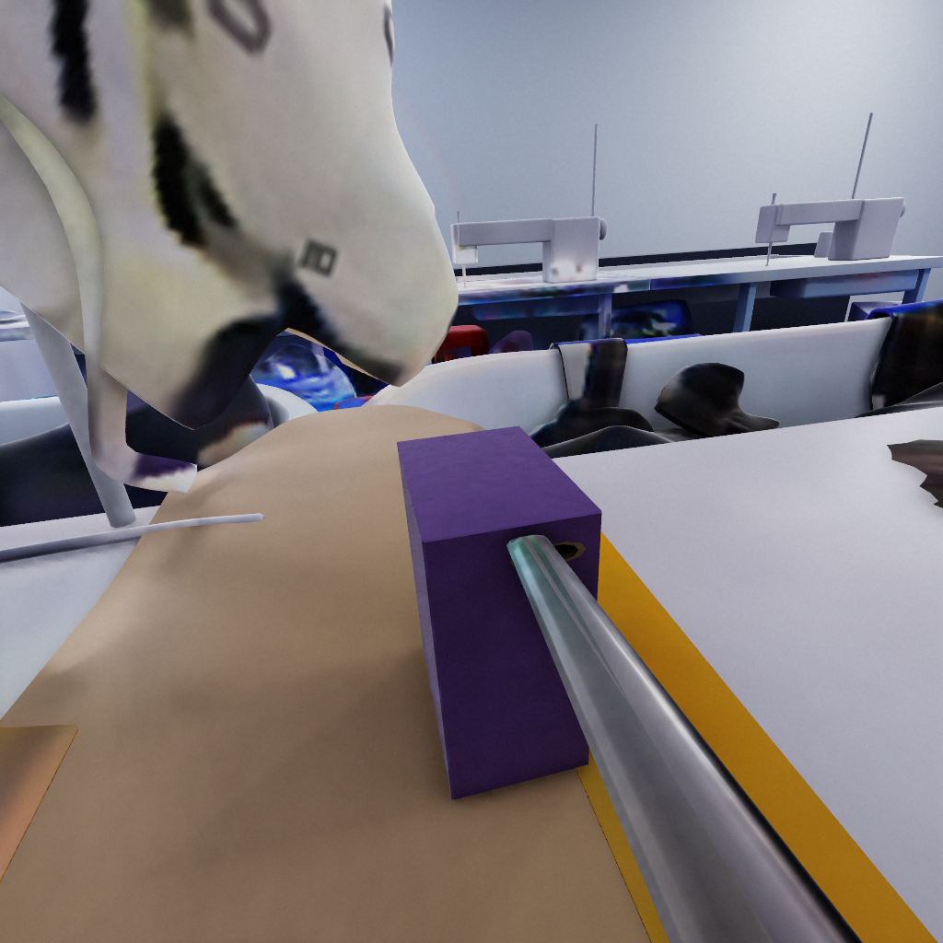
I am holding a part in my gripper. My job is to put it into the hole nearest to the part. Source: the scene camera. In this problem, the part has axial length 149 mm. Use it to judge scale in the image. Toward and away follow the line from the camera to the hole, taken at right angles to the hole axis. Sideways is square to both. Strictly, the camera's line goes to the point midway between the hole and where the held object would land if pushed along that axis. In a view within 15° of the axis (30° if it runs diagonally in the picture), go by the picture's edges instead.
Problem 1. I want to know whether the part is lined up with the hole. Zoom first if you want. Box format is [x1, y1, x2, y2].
[380, 440, 650, 710]
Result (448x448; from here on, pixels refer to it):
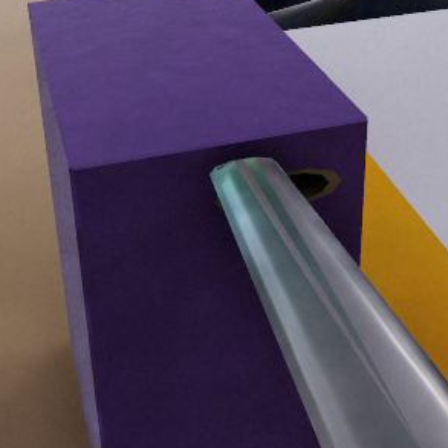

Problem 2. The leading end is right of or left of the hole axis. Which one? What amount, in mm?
2.0 mm left

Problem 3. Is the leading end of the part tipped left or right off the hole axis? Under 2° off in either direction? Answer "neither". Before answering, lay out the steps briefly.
Leading end at [241, 165]
30 mm back along its center line: [356, 359]
If it were straight, that would be at [360, 358]
The difference has a component of 3.6 px left
At about 12.67 px/mm, that's 3.6 / 12.67 = 0.3 mm
Its rear end leans asin(0.3 / 30) = 1° that way, so its leading end points right
=> neither

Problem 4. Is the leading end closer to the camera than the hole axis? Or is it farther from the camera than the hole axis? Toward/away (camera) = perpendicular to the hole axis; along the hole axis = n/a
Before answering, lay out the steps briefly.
Leading end at [241, 165], hole at [278, 191]
Gap along the axis ≈ 1.8 mm
Pushed straight in, it lands at [236, 157]
Its miss has a component of 51.3 px closer to the camera
Scale that way ≈ 7.06 px/mm
Offset = 51.3 / 7.06 = 7.3 mm
=> closer

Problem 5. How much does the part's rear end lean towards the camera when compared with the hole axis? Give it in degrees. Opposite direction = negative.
0
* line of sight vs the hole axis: 39°
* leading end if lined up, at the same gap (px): [284, 199]
